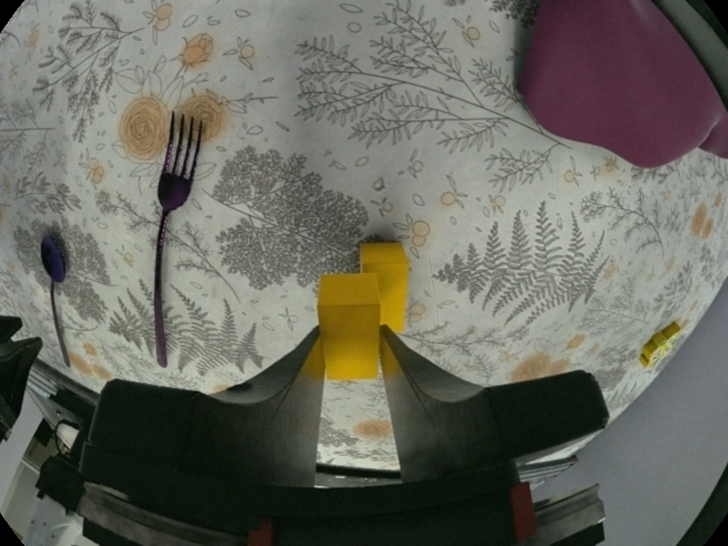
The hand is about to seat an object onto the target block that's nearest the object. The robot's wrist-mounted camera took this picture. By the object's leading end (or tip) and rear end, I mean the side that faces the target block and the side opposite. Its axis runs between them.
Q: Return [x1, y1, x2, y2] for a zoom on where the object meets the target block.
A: [230, 210, 460, 440]
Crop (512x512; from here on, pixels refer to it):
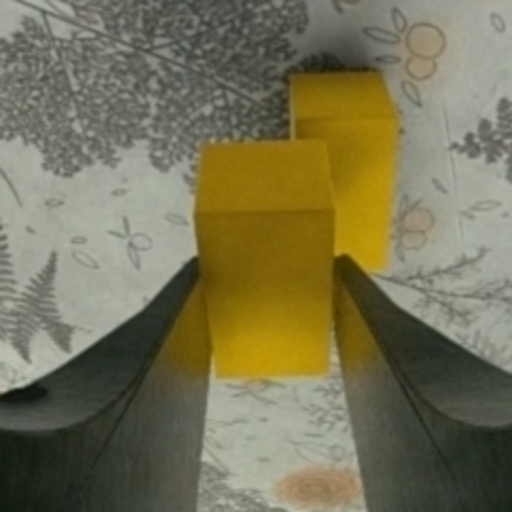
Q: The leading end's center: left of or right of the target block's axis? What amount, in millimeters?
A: 19.5 mm left
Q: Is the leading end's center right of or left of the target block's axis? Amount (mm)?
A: 19.5 mm left
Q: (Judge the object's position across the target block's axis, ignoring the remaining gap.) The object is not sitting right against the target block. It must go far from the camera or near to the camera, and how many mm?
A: Far from the camera, by 4.5 mm.
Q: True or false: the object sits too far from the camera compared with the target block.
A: False
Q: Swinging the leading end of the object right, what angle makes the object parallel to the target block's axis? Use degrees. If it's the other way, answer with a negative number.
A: 0
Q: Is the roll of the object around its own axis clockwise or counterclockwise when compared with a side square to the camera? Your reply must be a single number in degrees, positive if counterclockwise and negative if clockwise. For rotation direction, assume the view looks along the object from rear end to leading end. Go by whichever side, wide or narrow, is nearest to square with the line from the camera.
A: 1
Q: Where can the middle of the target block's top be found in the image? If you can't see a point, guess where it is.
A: (344,203)
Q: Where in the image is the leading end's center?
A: (267,230)
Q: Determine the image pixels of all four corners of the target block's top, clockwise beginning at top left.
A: (293,118), (401,115), (387,273), (295,277)
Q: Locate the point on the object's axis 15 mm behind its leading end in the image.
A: (267,274)
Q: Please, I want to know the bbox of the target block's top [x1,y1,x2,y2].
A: [293, 115, 401, 277]
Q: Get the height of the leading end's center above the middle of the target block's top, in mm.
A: 13.4
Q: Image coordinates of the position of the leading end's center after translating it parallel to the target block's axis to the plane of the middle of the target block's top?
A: (266,196)
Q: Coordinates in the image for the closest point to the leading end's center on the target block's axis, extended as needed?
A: (350,236)
